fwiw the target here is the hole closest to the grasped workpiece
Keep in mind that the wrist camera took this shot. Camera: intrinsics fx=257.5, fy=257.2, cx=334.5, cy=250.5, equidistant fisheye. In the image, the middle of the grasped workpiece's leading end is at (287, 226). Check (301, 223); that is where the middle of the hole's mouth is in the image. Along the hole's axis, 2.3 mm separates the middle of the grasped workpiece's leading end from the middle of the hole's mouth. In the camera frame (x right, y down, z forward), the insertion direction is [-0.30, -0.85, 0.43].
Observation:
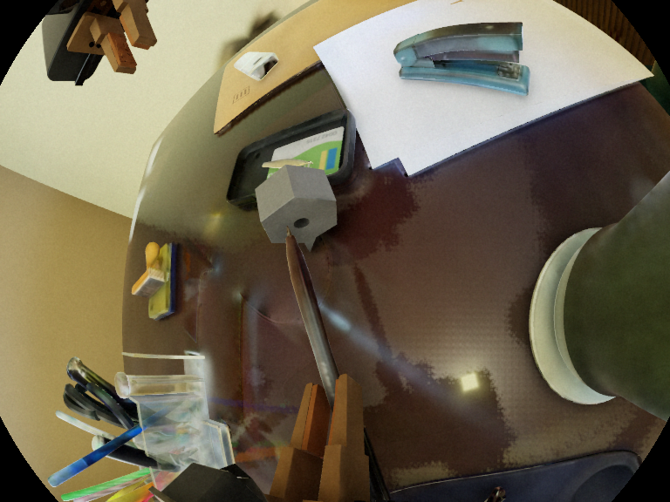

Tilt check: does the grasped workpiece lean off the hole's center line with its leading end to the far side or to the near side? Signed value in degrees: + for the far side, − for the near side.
-1
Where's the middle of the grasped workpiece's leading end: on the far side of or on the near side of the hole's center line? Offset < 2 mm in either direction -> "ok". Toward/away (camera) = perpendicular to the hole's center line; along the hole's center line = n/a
Near side
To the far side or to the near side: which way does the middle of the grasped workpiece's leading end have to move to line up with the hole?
Far side
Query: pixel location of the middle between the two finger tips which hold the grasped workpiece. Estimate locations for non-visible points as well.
(333, 386)
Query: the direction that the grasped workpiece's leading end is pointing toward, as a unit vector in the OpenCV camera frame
[-0.30, -0.86, 0.41]
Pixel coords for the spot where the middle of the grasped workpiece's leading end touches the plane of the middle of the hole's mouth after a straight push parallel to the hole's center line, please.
(286, 223)
